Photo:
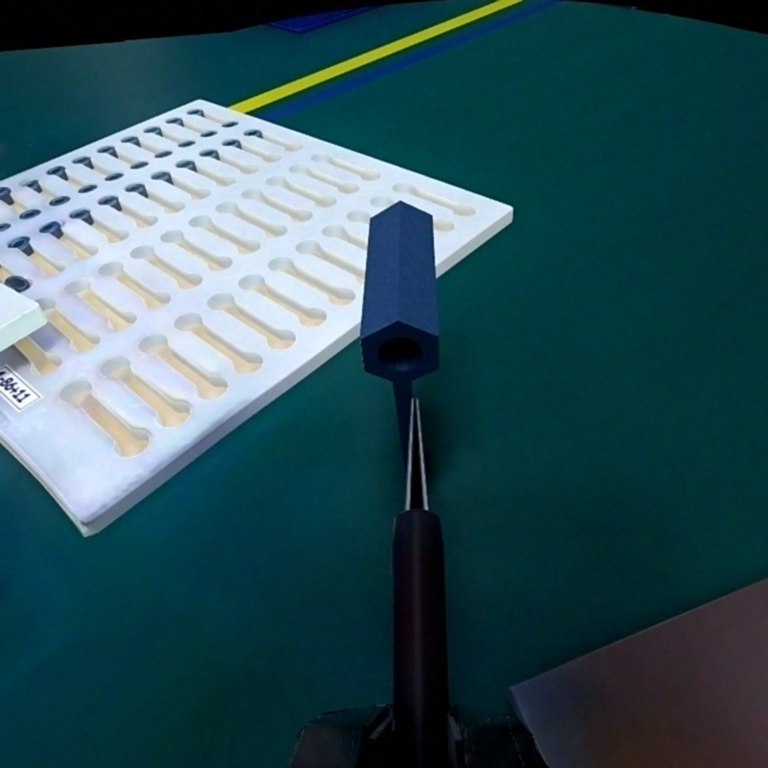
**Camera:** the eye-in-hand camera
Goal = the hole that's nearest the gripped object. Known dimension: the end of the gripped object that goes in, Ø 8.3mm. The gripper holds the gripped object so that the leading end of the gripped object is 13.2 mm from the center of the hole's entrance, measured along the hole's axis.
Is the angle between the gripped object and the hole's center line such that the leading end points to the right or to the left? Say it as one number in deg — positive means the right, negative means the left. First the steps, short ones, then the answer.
Leading end at (415, 398)
50 mm back along its center line: (420, 692)
If it were straight, that would be at (417, 671)
The difference has a component of 4.6 px to the right
At about 6.99 px/mm, that's 4.6 / 6.99 = 0.7 mm
Its tail end leans asin(0.7 / 50) = 1° that way, so its leading end points to the left
Answer: -1
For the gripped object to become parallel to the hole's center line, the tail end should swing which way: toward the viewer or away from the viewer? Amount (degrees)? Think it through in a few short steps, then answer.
If it were straight, the gripped object would be seen about 46° from end-on
It's seen about 65° from end-on
Its tail end leans 65 - 46 = 19° away from the viewer, so its leading end points toward the viewer
Answer: Toward, 19°
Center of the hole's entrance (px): (400, 354)
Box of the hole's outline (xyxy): [378, 337, 422, 370]
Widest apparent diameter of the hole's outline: 45 px
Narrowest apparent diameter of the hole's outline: 33 px
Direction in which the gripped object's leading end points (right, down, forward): [0.01, -0.89, 0.45]
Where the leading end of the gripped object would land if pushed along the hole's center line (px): (414, 352)
